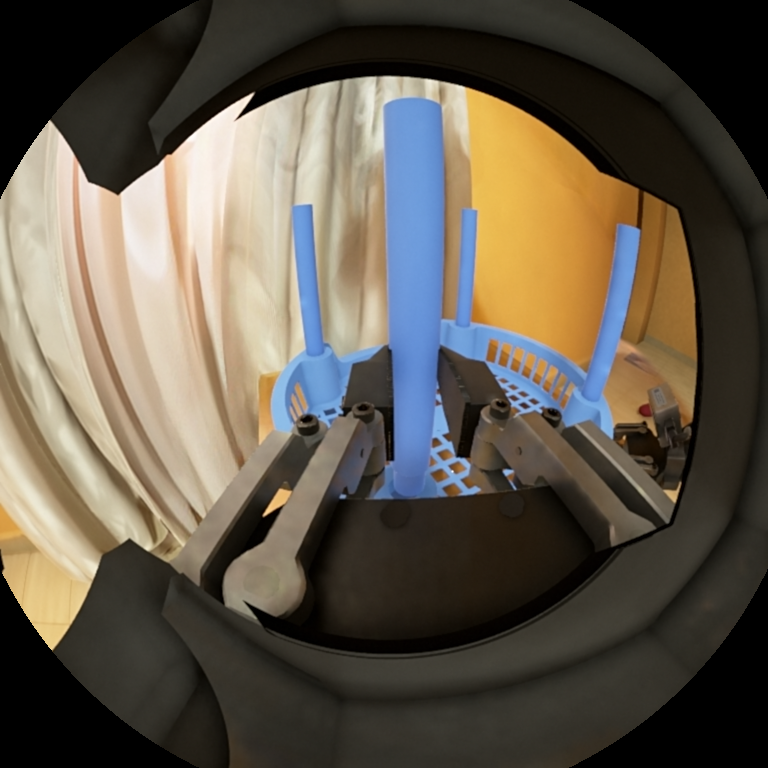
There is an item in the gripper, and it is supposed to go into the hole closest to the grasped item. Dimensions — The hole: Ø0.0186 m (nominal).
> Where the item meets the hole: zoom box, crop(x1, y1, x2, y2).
crop(320, 370, 460, 510)
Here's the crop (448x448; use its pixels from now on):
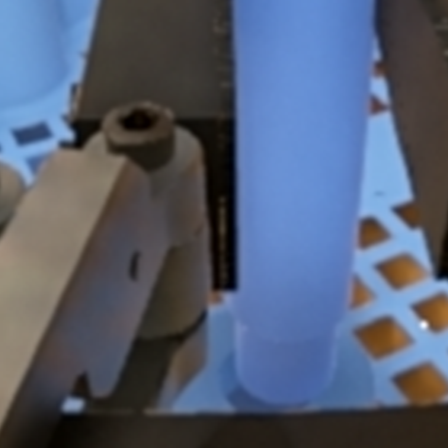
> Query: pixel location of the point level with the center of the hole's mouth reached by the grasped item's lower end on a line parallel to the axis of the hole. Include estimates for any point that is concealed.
(284, 370)
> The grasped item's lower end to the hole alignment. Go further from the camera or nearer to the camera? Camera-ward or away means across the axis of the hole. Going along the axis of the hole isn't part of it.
Nearer
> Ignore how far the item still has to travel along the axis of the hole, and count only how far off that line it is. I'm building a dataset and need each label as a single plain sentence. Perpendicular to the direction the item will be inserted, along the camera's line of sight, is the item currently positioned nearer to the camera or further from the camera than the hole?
It is positioned further from the camera.
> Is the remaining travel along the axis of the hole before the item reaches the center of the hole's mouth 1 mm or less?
Yes
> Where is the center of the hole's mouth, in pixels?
(269, 377)
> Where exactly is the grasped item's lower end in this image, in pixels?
(285, 369)
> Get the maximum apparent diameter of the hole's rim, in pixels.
102 px
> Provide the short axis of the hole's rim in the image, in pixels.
78 px
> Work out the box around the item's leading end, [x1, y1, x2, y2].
[236, 334, 333, 408]
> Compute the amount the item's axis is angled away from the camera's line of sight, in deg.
39°
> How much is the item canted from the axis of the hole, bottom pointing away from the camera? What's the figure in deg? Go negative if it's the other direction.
0
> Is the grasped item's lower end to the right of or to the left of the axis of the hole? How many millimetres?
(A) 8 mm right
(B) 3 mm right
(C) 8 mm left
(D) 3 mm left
B
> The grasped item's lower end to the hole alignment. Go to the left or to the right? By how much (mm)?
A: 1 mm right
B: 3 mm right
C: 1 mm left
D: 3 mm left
D
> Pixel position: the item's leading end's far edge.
(286, 334)
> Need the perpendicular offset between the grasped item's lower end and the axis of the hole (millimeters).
3 mm
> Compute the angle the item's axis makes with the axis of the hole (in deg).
1°
